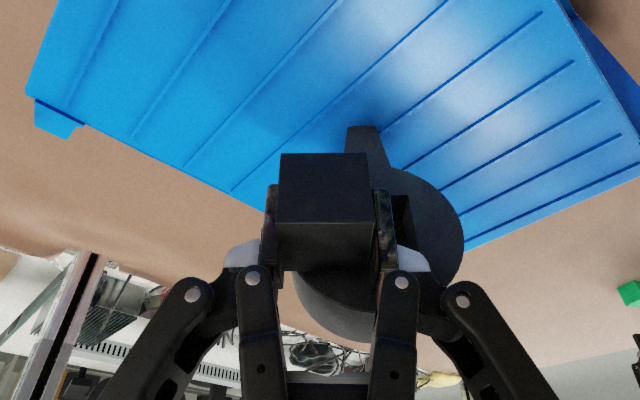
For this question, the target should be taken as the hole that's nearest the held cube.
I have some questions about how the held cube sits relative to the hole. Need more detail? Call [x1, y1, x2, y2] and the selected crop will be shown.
[140, 80, 450, 390]
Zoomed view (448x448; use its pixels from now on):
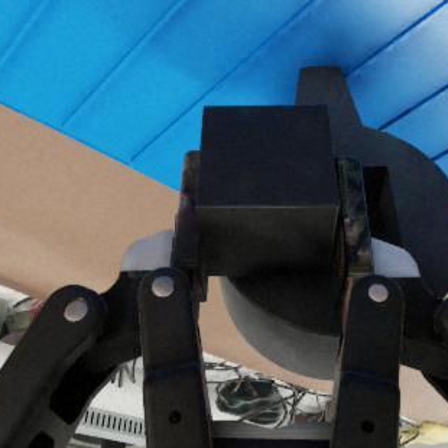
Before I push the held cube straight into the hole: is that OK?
Not yet. Move the held cube 22 mm to the right and 7 mm further from the camera. Then push it straight in.
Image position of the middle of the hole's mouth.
(336, 213)
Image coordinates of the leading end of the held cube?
(266, 226)
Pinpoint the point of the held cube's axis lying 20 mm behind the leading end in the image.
(266, 186)
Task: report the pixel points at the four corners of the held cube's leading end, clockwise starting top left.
(212, 181), (319, 180), (327, 276), (206, 277)
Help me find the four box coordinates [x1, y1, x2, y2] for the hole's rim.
[276, 166, 406, 267]
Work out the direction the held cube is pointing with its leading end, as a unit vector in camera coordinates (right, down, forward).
[0.01, 0.63, 0.78]
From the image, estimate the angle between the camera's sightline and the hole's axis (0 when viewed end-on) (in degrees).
35
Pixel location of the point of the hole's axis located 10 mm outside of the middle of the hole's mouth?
(339, 194)
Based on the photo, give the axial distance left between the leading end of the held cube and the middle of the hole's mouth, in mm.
2
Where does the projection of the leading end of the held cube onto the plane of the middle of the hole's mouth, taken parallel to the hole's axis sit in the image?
(266, 229)
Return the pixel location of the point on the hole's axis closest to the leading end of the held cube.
(337, 210)
